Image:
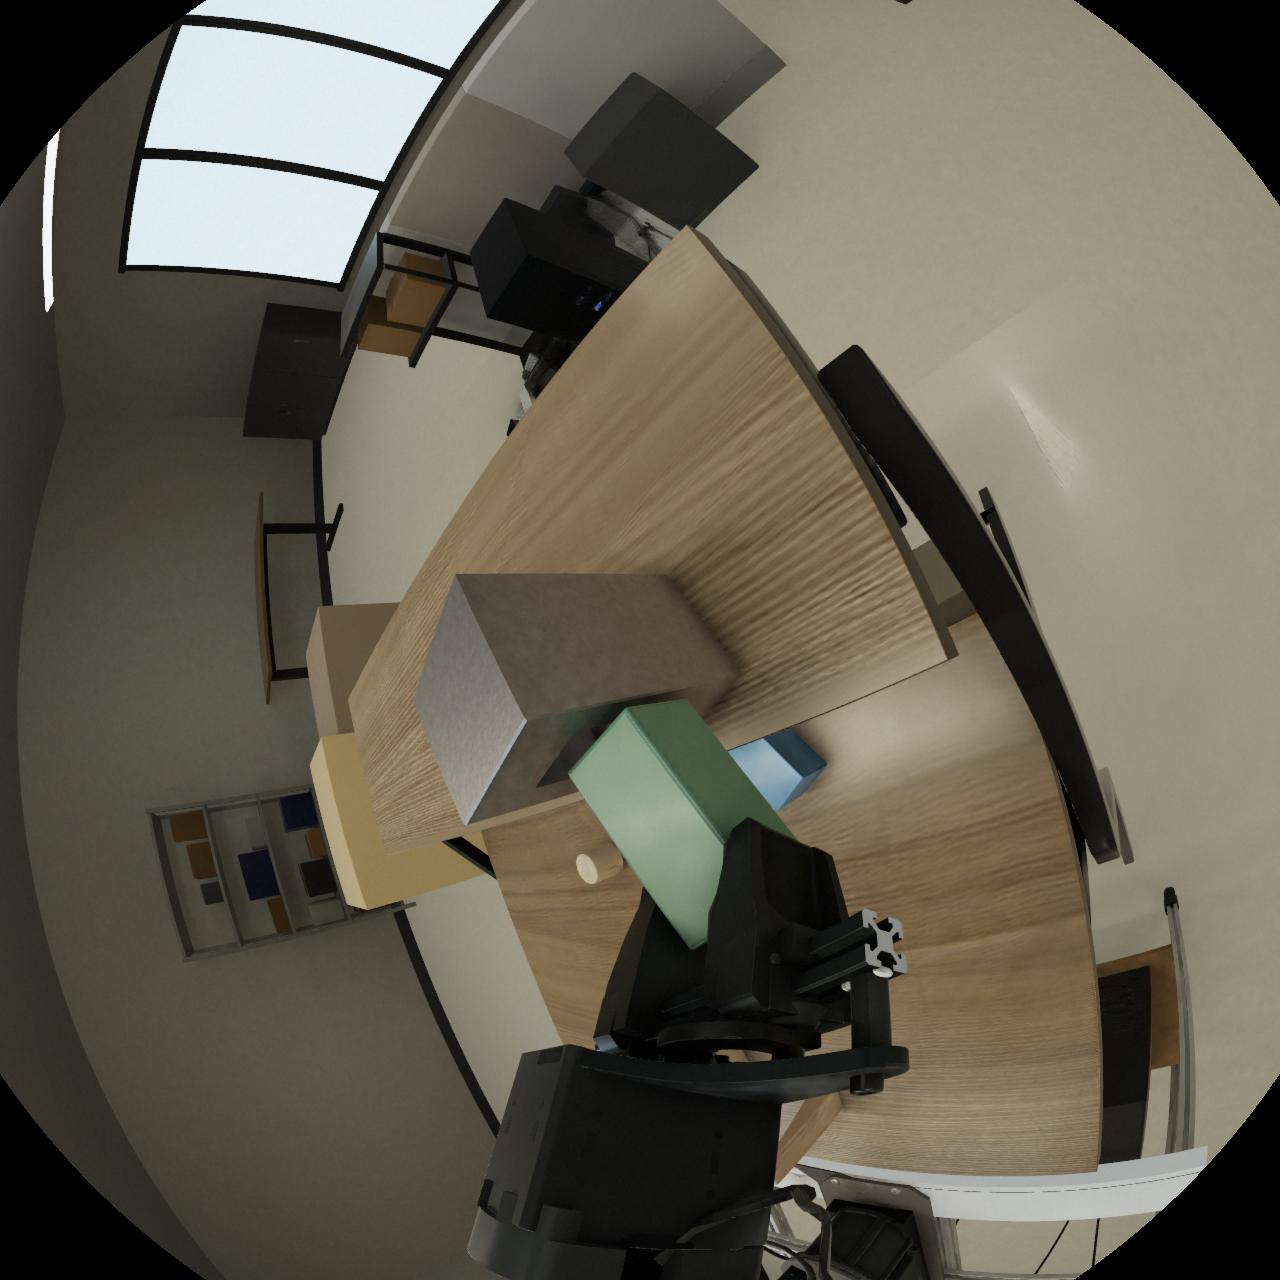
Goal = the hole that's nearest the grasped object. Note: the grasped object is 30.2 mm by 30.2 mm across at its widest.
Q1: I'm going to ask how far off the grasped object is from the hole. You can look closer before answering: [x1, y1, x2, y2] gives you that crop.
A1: [440, 610, 780, 950]
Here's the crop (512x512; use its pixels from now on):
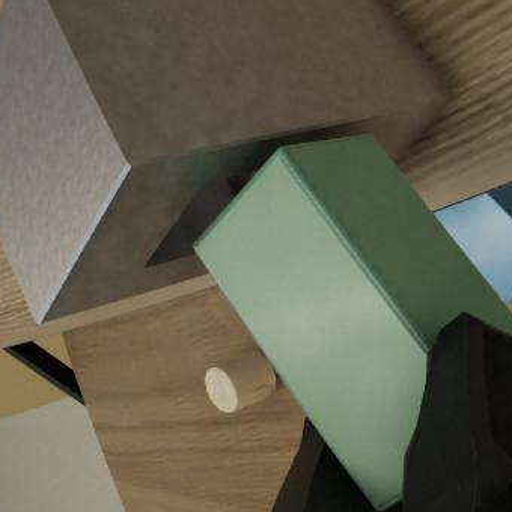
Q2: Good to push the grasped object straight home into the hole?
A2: No. Swing the grasped object's tail end 4° to the left, pivoting on its leading end. Roll it 11° anticlockwise, as seen from its tail end. Move the grasped object 10.5 mm to the left and 10.4 mm further from the camera. Then slide it straight in.
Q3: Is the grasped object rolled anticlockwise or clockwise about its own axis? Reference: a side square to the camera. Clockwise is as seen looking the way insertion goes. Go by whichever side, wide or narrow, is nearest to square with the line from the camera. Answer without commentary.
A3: Anticlockwise
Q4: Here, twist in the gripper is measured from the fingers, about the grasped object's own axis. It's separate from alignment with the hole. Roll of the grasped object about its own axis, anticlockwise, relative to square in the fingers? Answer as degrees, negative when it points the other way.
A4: -10
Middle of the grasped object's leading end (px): [281, 187]
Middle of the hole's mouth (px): [234, 212]
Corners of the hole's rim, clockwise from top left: [203, 183], [329, 153], [259, 235], [141, 269]
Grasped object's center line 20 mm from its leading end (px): [341, 270]
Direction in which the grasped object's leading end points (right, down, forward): [-0.56, -0.71, 0.42]
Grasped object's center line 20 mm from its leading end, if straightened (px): [335, 274]
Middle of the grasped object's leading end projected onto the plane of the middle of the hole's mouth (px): [271, 171]
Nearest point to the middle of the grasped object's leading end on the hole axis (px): [244, 228]
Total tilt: 4°
